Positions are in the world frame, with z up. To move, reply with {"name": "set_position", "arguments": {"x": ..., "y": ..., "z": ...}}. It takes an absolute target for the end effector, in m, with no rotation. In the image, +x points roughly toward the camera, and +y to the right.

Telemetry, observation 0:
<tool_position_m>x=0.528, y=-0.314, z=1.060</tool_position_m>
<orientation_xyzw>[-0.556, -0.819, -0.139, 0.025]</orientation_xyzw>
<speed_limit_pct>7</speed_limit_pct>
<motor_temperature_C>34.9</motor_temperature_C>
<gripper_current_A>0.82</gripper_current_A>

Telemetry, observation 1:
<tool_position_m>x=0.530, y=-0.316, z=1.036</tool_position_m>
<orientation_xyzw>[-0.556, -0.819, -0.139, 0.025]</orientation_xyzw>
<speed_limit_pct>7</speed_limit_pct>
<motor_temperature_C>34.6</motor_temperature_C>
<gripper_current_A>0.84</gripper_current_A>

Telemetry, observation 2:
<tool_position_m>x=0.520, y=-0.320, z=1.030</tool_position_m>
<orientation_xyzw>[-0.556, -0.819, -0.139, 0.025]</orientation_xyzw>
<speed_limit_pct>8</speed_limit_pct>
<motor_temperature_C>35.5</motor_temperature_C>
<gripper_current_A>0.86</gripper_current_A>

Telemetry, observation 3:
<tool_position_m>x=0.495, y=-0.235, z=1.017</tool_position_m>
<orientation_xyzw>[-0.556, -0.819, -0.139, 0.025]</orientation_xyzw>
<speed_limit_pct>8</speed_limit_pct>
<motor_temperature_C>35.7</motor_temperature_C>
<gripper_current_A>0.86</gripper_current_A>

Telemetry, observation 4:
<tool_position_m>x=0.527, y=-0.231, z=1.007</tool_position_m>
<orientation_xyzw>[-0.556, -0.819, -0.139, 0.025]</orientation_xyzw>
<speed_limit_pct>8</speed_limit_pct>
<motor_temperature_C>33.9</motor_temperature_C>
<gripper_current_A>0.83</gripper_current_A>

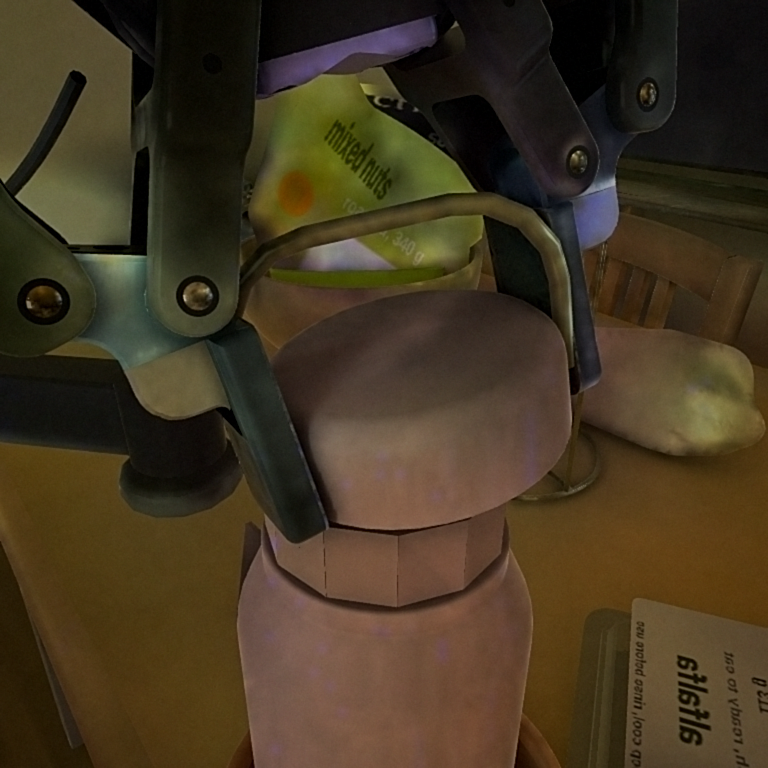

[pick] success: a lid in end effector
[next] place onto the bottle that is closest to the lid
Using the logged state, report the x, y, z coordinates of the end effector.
x=0.527, y=-0.231, z=1.007

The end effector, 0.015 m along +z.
{"name": "set_position", "arguments": {"x": 0.527, "y": -0.231, "z": 1.022}}

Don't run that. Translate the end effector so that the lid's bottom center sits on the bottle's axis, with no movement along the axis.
{"name": "set_position", "arguments": {"x": 0.523, "y": -0.238, "z": 1.007}}

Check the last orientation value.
[-0.556, -0.819, -0.139, 0.025]
